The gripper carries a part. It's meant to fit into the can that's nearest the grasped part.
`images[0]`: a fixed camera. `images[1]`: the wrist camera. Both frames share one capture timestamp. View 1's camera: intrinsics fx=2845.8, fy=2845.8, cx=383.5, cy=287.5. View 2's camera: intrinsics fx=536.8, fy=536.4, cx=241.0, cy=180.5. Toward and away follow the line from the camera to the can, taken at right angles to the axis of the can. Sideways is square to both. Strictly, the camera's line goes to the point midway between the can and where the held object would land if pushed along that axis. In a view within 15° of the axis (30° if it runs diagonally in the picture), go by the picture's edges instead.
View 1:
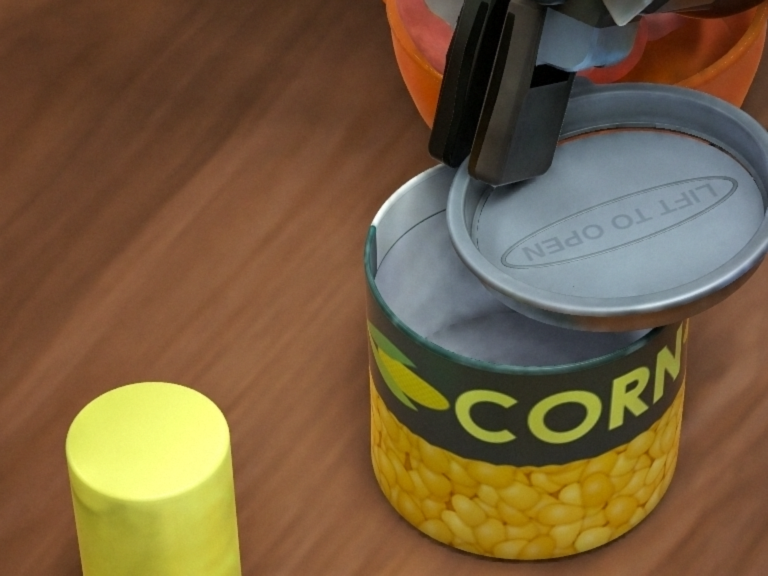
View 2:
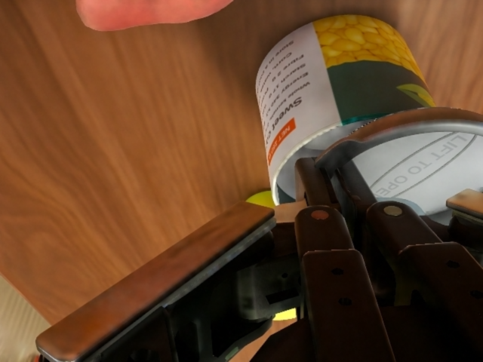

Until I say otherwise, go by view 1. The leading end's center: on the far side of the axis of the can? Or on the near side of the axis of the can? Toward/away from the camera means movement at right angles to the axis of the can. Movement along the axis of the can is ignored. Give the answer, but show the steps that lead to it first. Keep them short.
View 1: leading end at (620, 228), can at (528, 254)
View 2: leading end at (413, 168), can at (363, 181)
Let g be the gap along the axis, d the offset away from view 1's camera, and s the offset to the right in view 1
s ≈ 17.7 mm
In view 1 it looks 5.4 mm out along the axis: 0.74 g + 0.68 d - 0.01 s = 5.4
In view 2 it looks 0.2 mm out along the axis: 0.8 g - 0.58 d - 0.15 s = 0.2
Solving: g = 5.3 mm, d = 2.4 mm
=> Far side
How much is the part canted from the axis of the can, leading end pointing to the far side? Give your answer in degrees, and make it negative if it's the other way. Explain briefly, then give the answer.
If it were straight, the part would be seen about 48° from end-on
It's seen about 49° from end-on
Its rear end leans 49 - 48 = 1° to the far side, so its leading end points to the near side
=> -1
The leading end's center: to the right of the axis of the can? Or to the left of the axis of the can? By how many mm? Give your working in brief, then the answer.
Leading end at (620, 228), can at (528, 254)
Gap along the axis ≈ 5.3 mm
Pushed straight in, it lands at (619, 248)
Its miss has a component of 90.2 px right
Scale that way ≈ 5.1 px/mm
Offset = 90.2 / 5.1 = 17.7 mm
=> Right, 17.7 mm
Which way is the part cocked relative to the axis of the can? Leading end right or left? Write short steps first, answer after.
Leading end at (620, 228)
10 mm back along its center line: (615, 189)
If it were straight, that would be at (621, 190)
The difference has a component of 6.1 px left
At about 5.2 px/mm, that's 6.1 / 5.2 = 1.2 mm
Its rear end leans asin(1.2 / 10) = 7° that way, so its leading end points right
=> Right
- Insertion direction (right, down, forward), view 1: [0.02, 0.73, 0.68]
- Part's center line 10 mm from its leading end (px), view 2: (418, 193)
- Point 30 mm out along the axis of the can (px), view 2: (385, 254)
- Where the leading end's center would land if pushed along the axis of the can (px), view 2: (408, 156)
